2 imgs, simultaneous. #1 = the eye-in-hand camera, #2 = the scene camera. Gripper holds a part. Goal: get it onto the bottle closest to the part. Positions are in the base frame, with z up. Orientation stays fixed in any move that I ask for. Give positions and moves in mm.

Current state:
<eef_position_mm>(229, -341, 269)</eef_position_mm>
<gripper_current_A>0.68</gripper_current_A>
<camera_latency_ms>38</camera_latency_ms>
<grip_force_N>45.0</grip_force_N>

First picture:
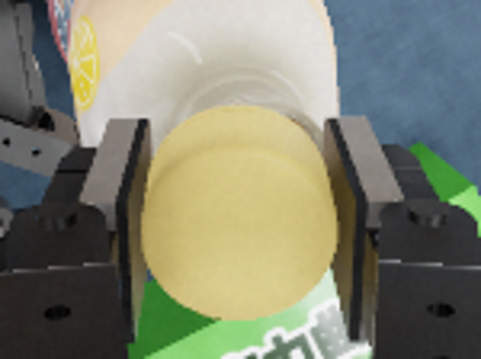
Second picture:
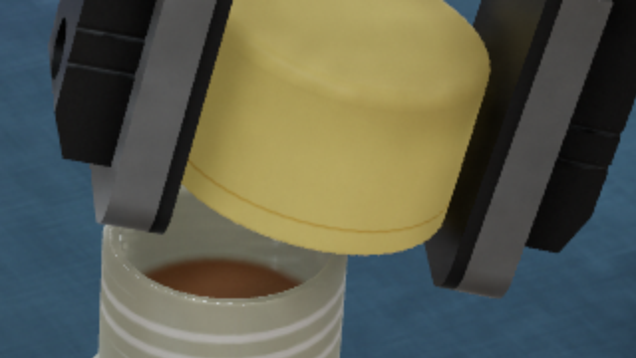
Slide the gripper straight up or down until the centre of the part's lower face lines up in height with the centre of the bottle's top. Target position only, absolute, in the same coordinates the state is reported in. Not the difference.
(229, -341, 261)
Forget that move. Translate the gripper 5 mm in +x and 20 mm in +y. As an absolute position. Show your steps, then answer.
Now at (229, -341, 269)
Move by (5, 20, 0)
x: 229 + 5 = 234
y: -341 + 20 = -321
z: 269 + 0 = 269
Answer: (234, -321, 269)
